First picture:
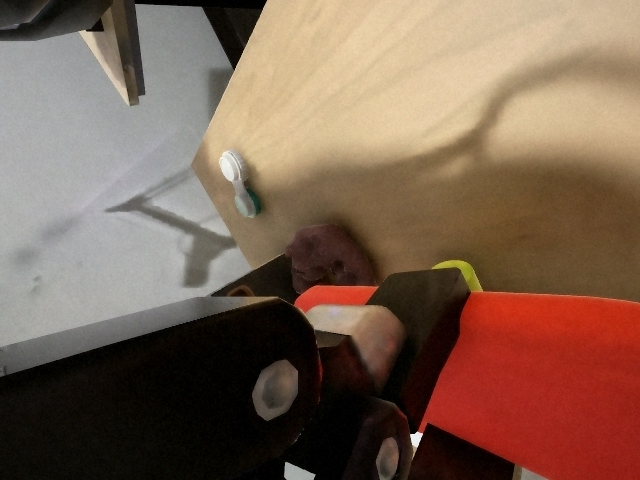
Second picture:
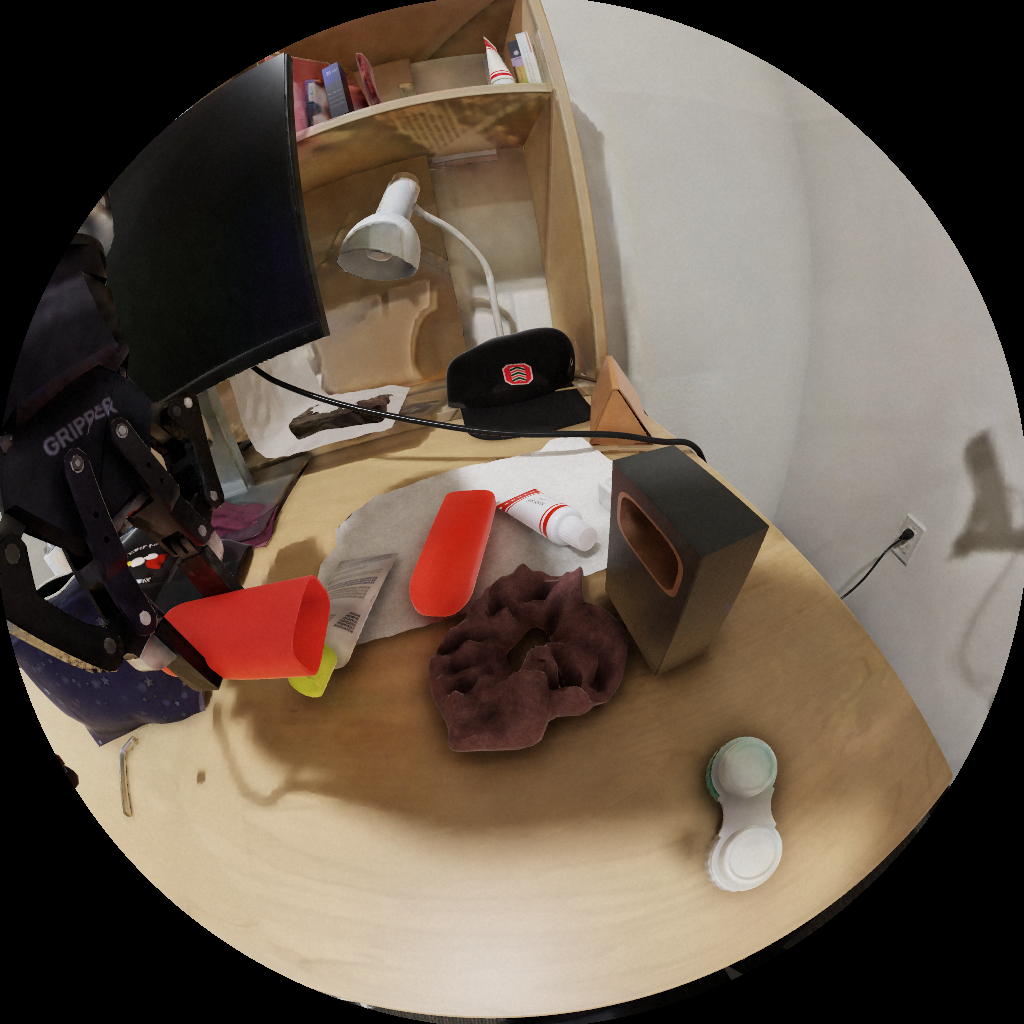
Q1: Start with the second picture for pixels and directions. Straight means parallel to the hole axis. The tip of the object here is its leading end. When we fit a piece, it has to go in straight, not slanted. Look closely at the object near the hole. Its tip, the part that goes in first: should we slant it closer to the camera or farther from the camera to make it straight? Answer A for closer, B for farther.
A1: B
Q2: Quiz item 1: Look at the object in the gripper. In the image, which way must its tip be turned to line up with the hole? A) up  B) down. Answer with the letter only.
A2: A
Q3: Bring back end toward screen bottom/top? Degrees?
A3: Toward screen bottom, 4°
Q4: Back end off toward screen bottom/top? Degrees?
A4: Toward screen top, 4°
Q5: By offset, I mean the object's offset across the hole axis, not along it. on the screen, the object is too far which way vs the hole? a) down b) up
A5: b
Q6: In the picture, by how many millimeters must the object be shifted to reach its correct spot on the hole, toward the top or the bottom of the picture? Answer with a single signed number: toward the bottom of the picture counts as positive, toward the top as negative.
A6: +5.6 mm
